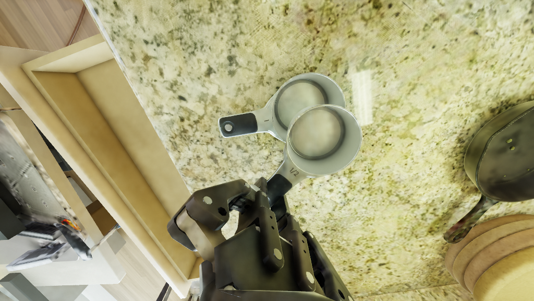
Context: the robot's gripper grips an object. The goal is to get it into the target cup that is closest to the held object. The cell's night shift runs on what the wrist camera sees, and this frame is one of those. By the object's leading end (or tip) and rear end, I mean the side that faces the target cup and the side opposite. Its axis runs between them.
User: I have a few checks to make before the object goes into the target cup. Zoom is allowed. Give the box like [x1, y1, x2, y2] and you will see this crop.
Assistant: [230, 60, 400, 230]
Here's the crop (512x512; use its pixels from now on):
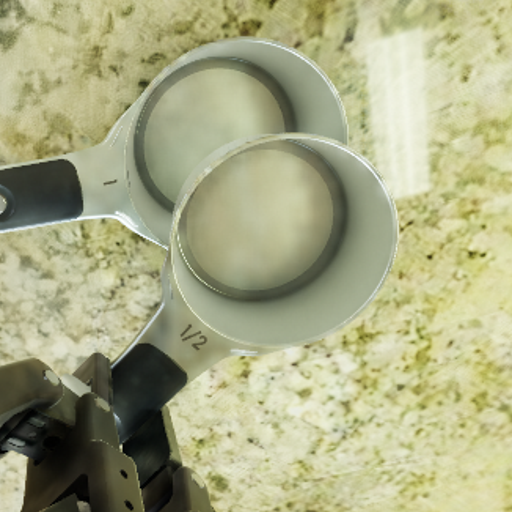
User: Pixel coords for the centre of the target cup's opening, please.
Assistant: (234, 161)
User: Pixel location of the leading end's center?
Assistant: (258, 222)
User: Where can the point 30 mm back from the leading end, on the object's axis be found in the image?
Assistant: (278, 245)
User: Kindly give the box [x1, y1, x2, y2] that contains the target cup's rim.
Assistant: [125, 43, 345, 262]
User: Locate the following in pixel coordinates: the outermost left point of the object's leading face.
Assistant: (172, 221)
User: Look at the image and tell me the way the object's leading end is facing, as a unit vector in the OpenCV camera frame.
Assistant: [0.06, -0.34, 0.94]
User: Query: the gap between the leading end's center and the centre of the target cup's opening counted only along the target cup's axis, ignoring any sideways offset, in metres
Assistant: 0.0080 m
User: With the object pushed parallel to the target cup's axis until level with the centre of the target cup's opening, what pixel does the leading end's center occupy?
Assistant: (253, 217)
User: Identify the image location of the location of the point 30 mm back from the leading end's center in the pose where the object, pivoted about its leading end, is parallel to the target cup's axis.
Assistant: (281, 249)
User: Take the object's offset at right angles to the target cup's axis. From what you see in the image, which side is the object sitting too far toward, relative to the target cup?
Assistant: The right
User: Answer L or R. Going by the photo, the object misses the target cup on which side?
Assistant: R
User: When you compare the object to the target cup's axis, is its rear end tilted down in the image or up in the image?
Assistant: Up
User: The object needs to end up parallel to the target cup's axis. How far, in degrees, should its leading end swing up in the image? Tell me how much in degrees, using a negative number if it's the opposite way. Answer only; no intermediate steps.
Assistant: 2
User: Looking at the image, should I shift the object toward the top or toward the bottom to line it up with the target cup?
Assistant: Shift it toward the top of the image.
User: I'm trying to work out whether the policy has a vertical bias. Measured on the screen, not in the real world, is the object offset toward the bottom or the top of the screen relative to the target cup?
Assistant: Bottom
